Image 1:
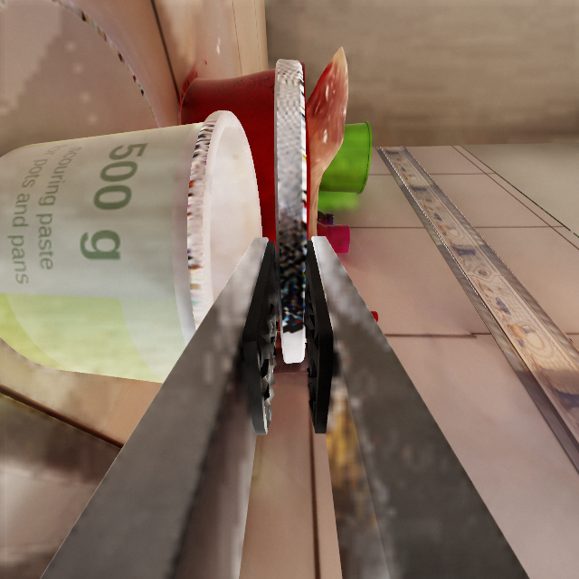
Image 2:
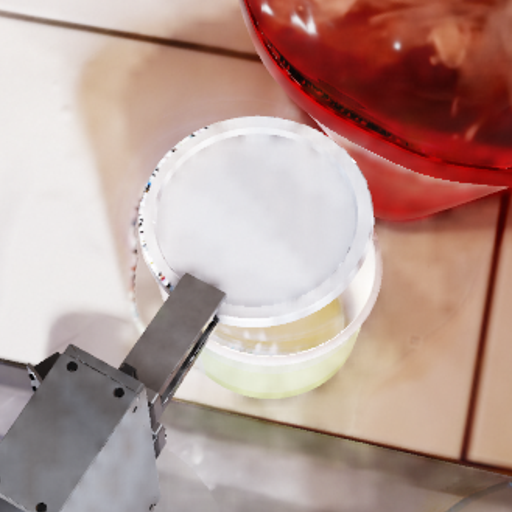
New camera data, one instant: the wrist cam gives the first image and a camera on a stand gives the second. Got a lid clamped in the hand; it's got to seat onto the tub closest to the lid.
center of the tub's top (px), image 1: [249, 264]
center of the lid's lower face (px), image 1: [284, 231]
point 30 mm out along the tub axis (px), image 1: [310, 263]
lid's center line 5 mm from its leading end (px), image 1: [294, 230]
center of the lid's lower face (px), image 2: [255, 221]
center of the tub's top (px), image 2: [267, 261]
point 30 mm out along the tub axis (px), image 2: [267, 236]
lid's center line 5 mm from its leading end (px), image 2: [255, 217]
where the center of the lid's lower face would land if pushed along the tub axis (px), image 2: [255, 236]
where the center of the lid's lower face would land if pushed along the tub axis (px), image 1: [249, 231]

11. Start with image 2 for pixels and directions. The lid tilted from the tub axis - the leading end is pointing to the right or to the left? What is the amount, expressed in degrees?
0 degrees

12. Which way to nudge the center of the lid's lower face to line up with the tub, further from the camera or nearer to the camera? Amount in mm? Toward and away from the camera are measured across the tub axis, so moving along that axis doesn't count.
15 mm nearer

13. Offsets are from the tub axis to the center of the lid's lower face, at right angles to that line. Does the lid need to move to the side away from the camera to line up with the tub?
No

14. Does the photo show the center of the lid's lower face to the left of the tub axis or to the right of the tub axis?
left

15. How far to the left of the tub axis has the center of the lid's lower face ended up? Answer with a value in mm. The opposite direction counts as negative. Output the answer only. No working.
+7

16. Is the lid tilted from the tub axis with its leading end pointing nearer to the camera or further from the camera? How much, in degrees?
1 degree nearer
